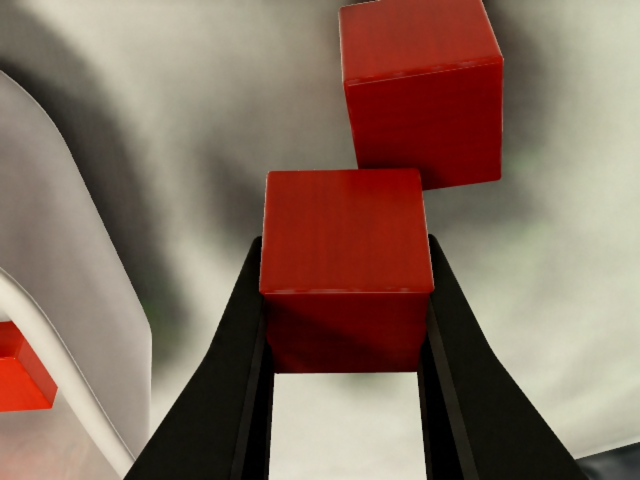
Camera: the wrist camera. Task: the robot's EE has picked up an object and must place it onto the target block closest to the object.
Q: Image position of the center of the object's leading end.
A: (342, 216)
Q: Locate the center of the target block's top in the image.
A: (427, 135)
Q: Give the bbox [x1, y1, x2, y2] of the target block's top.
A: [341, 56, 505, 202]
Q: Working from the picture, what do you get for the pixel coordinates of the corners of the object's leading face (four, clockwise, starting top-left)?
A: (266, 167), (420, 165), (408, 258), (277, 260)
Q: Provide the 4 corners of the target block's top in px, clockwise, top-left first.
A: (341, 82), (505, 56), (503, 182), (363, 202)
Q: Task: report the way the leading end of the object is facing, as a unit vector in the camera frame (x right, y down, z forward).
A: [0.00, -0.78, 0.63]
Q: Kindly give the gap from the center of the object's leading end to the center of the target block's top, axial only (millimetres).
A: 3.3
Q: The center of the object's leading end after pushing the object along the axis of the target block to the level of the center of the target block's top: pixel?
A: (342, 206)
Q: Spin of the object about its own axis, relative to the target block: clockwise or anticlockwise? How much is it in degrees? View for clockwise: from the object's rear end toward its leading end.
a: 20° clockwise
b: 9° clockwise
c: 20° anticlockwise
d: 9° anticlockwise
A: b
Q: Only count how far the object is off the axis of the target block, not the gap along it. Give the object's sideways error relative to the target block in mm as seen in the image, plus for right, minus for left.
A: -20.0 mm
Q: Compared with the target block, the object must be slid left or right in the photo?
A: Right
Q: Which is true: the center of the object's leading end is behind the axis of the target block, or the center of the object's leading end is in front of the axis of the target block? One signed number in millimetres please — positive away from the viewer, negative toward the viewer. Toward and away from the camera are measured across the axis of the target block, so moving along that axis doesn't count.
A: 16.8
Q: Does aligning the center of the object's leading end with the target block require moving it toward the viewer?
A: yes
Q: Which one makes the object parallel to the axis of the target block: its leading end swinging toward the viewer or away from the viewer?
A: away
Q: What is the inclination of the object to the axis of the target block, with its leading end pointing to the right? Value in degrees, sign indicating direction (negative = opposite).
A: 2
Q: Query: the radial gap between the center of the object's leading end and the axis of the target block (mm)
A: 26.2
